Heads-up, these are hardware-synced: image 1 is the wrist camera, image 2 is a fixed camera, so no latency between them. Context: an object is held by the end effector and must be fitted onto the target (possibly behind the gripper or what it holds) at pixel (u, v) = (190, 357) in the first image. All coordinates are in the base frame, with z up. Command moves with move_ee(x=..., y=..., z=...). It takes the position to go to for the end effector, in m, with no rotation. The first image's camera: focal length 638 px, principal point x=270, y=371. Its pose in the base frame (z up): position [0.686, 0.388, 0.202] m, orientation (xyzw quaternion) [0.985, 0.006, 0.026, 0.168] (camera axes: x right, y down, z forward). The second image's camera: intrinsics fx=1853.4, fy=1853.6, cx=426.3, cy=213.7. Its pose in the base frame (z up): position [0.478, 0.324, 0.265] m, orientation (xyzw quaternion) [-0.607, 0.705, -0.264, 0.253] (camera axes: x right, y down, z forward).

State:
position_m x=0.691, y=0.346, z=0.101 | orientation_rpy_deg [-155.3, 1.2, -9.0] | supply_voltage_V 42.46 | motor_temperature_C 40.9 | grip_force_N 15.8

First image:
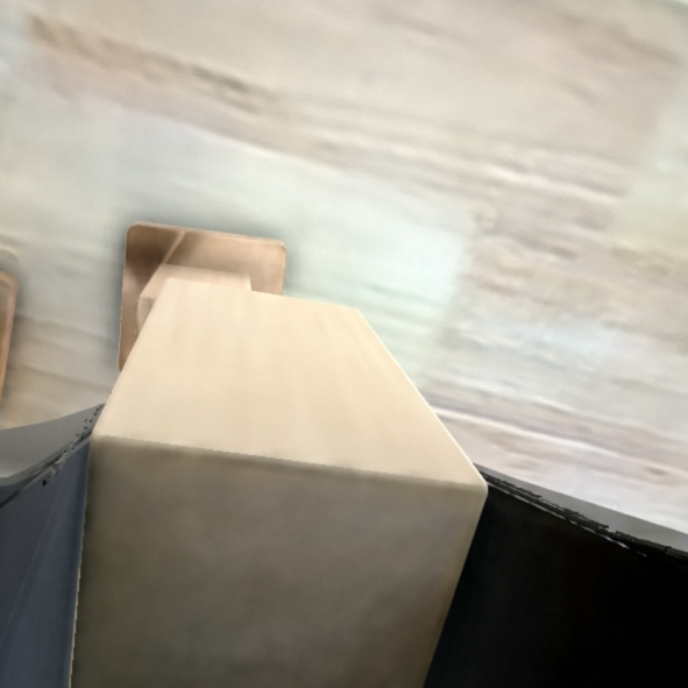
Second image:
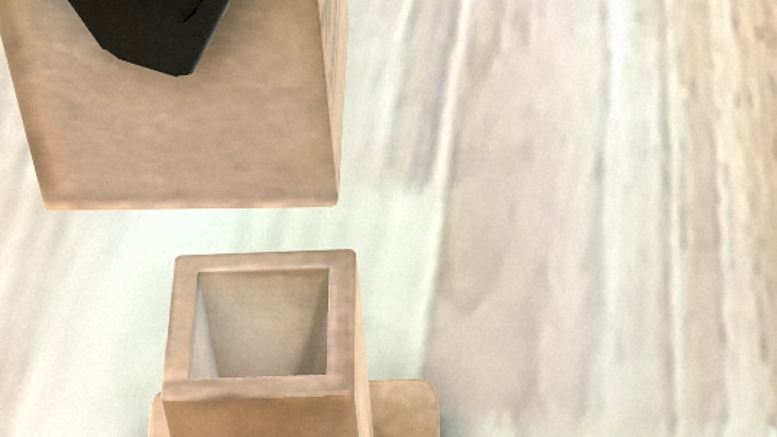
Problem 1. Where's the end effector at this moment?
x=0.691, y=0.346, z=0.101
